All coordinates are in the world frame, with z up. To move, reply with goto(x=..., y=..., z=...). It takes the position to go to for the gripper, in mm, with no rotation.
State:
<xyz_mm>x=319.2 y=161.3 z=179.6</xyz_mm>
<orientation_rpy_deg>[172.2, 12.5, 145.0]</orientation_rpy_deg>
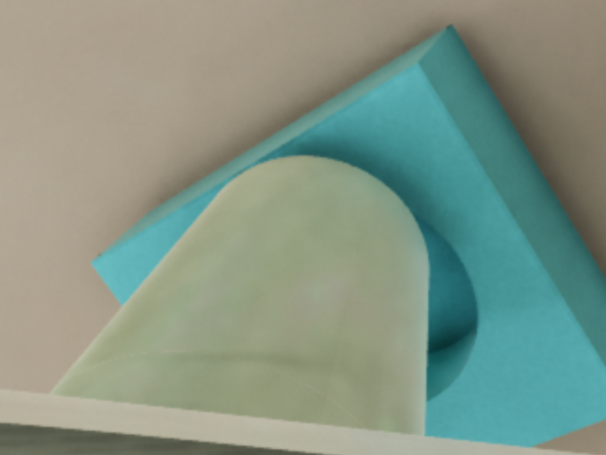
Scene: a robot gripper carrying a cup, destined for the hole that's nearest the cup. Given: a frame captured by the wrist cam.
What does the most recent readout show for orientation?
[172.2, 12.5, 145.0]

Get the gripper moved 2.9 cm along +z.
goto(x=319.2, y=161.3, z=208.6)
